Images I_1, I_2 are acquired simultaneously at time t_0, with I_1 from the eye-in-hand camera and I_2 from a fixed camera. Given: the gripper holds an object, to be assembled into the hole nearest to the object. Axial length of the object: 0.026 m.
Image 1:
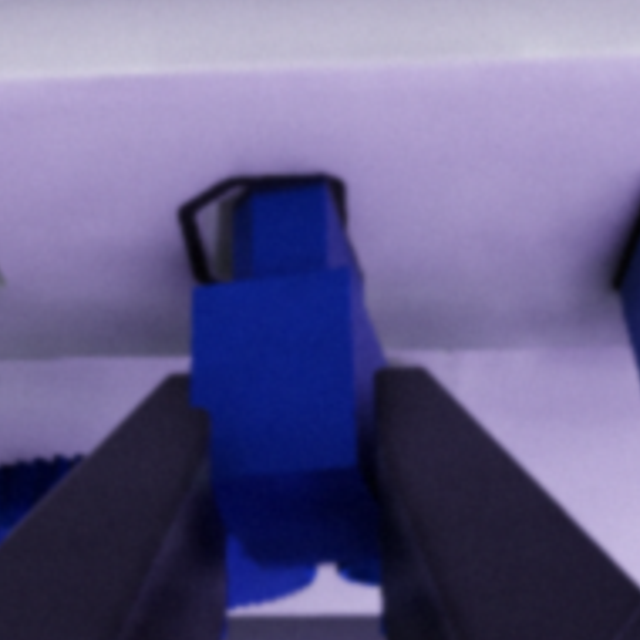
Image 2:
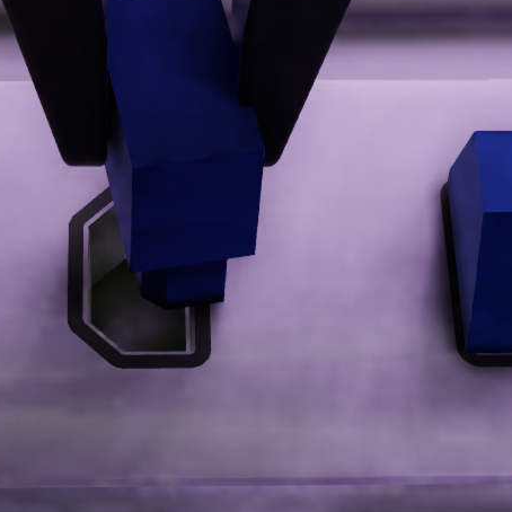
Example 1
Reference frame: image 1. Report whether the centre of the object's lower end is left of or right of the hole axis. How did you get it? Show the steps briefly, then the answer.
Leading end at [299, 233], hole at [265, 244]
Gap along the axis ≈ 0.7 mm
Pushed straight in, it lands at [299, 226]
Its miss has a component of 33.2 px right
Scale that way ≈ 11.55 px/mm
Offset = 33.2 / 11.55 = 2.9 mm
=> Right

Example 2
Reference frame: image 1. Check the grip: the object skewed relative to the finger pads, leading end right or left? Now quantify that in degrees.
0°

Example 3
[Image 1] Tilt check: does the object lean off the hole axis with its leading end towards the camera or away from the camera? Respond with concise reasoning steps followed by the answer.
If it were straight, the object would be seen about 61° from end-on
It's seen about 58° from end-on
Its back end leans 61 - 58 = 3° towards the camera, so its leading end points away from the camera
=> Away

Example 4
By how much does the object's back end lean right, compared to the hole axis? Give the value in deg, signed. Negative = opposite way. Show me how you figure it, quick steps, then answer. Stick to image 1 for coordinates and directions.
Leading end at [299, 233]
20 mm back along its center line: [303, 450]
If it were straight, that would be at [299, 455]
The difference has a component of 3.4 px right
At about 12.67 px/mm, that's 3.4 / 12.67 = 0.3 mm
Its back end leans asin(0.3 / 20) = 1° that way, so its leading end points left
=> 1

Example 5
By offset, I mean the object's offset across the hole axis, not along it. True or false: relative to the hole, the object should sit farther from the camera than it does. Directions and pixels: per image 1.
True

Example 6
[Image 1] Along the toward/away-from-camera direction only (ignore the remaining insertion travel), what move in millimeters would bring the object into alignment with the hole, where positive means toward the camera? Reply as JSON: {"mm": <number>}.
{"mm": -3.2}
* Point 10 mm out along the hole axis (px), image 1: [264, 348]
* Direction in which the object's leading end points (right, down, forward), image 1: [0.00, -0.90, 0.43]
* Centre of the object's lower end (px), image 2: [168, 241]
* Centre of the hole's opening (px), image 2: [138, 270]
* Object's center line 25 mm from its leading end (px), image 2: [175, 78]
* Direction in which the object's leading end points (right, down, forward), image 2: [-0.03, 0.62, 0.78]
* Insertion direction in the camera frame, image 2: [-0.02, 0.58, 0.81]
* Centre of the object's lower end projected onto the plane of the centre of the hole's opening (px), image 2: [168, 245]

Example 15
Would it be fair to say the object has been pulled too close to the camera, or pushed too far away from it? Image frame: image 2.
pushed
